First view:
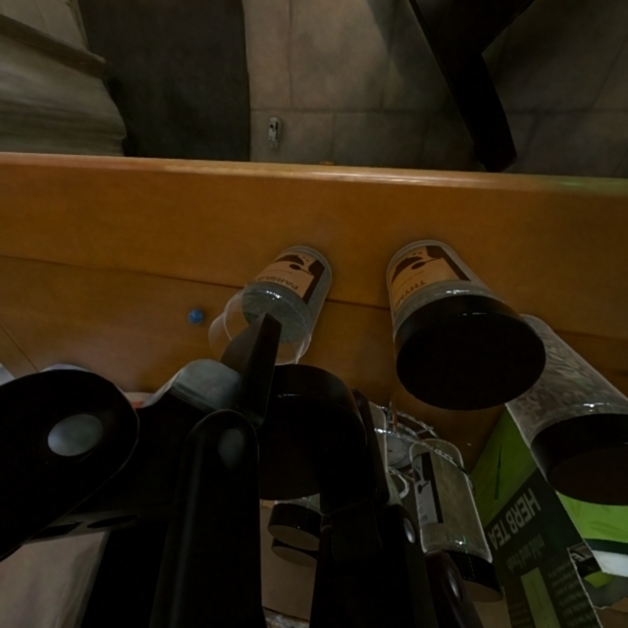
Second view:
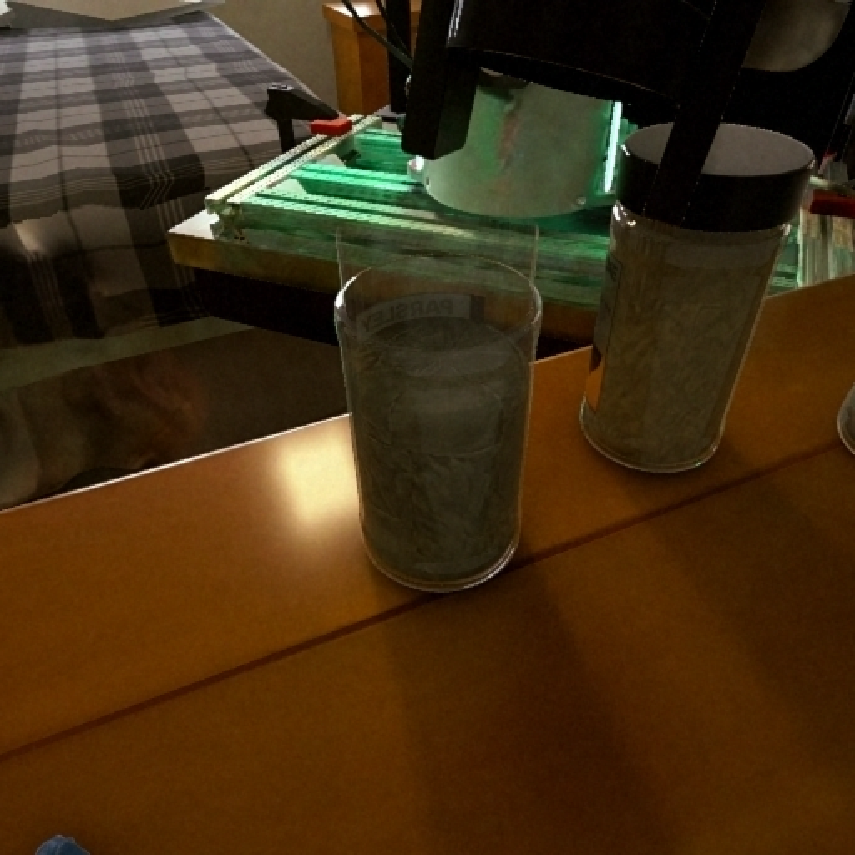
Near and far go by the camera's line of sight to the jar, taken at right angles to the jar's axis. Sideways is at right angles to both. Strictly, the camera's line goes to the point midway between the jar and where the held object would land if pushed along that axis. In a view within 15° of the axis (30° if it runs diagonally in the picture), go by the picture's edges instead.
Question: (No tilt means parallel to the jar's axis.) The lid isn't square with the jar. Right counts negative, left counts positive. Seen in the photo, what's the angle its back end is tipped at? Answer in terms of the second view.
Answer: -12.3°
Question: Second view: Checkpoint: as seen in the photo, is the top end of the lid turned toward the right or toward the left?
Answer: right
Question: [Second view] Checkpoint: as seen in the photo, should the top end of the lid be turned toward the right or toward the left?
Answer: left
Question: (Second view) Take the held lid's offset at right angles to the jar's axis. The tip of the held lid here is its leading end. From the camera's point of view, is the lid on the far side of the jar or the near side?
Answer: The far side
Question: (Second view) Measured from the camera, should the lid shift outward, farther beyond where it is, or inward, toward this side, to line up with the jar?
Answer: Inward
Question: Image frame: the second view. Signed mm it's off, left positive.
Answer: -22.6 mm
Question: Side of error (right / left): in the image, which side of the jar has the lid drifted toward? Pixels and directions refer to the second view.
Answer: Right
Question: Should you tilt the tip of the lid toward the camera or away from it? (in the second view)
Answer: away
